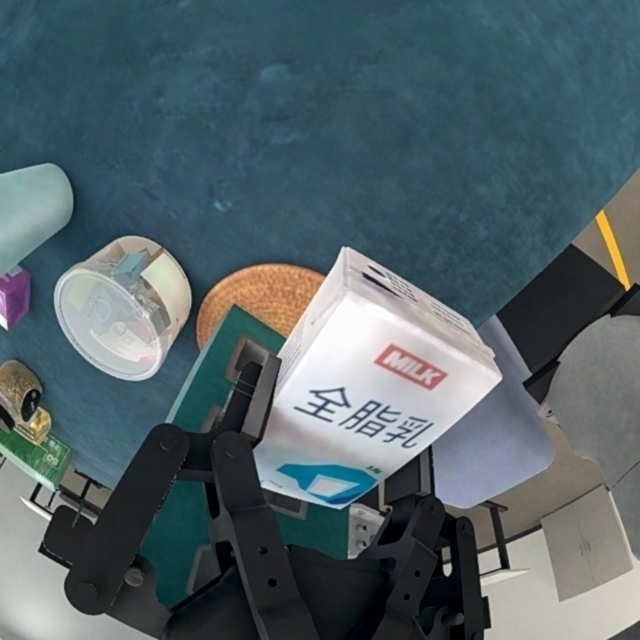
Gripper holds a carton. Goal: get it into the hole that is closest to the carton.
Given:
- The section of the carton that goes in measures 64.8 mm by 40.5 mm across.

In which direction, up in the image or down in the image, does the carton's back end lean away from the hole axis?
up
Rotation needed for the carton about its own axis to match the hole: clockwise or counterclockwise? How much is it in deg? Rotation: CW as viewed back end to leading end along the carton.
counterclockwise, 1°
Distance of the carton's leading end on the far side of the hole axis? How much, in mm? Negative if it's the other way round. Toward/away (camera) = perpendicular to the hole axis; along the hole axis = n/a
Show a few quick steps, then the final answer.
Leading end at [289, 462], hole at [257, 464]
Gap along the axis ≈ 20.7 mm
Pushed straight in, it lands at [269, 474]
Its miss has a component of 4.5 px farther from the camera
Scale that way ≈ 1.38 px/mm
Offset = 4.5 / 1.38 = 3.3 mm
Answer: +3.3
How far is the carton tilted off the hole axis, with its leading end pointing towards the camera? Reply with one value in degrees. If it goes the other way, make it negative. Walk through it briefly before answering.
If it were straight, the carton would be seen about 41° from end-on
It's seen about 38° from end-on
Its back end leans 41 - 38 = 3° closer to the camera, so its leading end points farther from the camera
Answer: -3
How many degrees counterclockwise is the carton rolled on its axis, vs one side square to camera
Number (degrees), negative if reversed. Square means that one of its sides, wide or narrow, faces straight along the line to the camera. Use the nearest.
+29
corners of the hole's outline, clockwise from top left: [217, 410], [307, 456], [300, 515], [195, 470]
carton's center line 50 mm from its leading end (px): [340, 409]
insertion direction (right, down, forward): [-0.63, 0.62, 0.48]
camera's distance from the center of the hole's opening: 18.7 cm
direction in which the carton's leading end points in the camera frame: [-0.49, 0.74, 0.47]
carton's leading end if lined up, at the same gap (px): [277, 452]
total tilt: 11°
